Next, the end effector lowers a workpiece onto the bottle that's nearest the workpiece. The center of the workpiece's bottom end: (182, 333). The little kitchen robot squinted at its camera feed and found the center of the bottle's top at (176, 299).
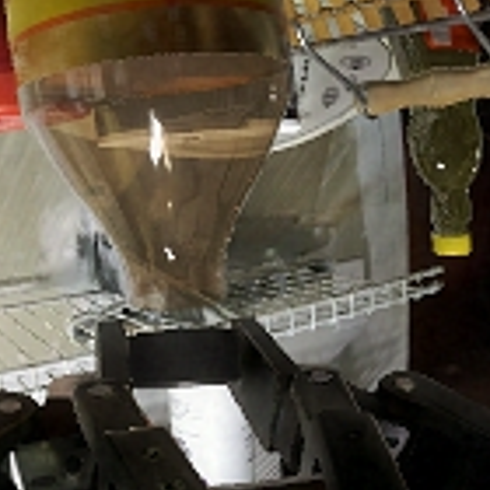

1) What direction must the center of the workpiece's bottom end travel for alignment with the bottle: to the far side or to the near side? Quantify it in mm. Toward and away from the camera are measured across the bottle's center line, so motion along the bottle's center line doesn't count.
Unclear from this view: somewhere between 8 mm to the near side and 11 mm to the far side. I'd look again from closer, or from another side.
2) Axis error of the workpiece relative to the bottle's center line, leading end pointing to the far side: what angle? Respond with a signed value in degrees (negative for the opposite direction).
20.3
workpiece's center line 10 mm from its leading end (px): (184, 371)
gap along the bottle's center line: 8 mm
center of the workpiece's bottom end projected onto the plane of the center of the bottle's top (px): (180, 301)
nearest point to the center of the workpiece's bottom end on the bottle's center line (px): (179, 330)
